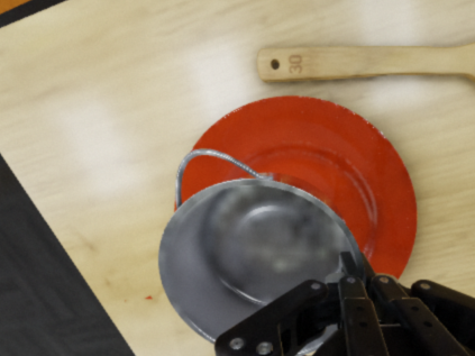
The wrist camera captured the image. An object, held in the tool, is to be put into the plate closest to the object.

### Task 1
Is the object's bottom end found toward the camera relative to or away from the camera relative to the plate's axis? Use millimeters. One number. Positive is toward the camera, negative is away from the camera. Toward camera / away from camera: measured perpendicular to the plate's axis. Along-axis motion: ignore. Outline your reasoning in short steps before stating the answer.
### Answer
Leading end at (275, 247), plate at (293, 235)
Gap along the axis ≈ 73.4 mm
Pushed straight in, it lands at (286, 220)
Its miss has a component of 11.9 px toward the camera
Scale that way ≈ 0.89 px/mm
Offset = 11.9 / 0.89 = 13.4 mm
Answer: 13.4
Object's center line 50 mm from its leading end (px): (262, 280)
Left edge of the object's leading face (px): (208, 224)
